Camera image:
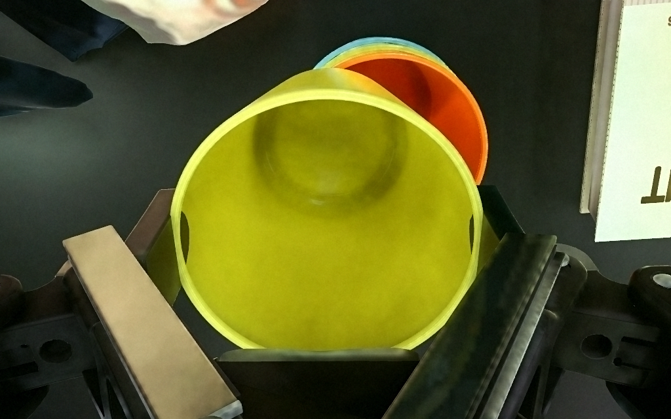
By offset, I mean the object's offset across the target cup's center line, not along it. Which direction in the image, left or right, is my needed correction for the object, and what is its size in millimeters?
Right, 20.5 mm
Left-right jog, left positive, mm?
-20.5 mm
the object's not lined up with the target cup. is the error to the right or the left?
to the left
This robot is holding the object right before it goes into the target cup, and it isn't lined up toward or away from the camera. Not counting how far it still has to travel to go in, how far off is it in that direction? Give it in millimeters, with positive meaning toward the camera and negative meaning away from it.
+7.9 mm
